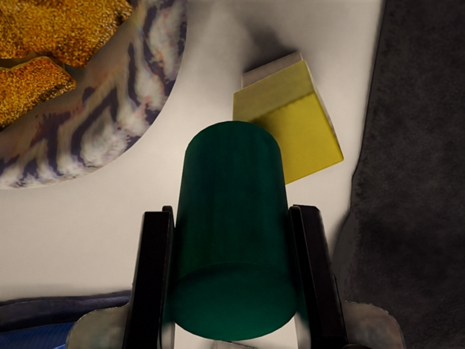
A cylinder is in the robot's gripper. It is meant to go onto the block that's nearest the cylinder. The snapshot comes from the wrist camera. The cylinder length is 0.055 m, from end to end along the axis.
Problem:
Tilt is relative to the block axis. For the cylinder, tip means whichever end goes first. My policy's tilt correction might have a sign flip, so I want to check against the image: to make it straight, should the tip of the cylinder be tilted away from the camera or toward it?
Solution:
The tip should be tilted away from the camera.
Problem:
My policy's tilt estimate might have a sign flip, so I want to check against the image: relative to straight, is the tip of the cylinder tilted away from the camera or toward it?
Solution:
The tip is tilted toward the camera.
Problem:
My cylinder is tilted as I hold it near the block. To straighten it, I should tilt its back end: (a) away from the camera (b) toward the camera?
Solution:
b
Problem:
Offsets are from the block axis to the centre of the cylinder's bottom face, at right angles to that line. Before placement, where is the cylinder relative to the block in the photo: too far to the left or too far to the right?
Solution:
It's too far to the left.
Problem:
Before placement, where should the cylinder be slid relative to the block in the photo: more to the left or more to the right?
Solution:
It should be slid more to the right.
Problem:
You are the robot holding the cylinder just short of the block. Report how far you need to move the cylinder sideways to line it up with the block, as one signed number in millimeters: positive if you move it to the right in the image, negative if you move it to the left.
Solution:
+18.9 mm
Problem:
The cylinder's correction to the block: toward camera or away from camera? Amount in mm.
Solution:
Away from camera, 4.0 mm.
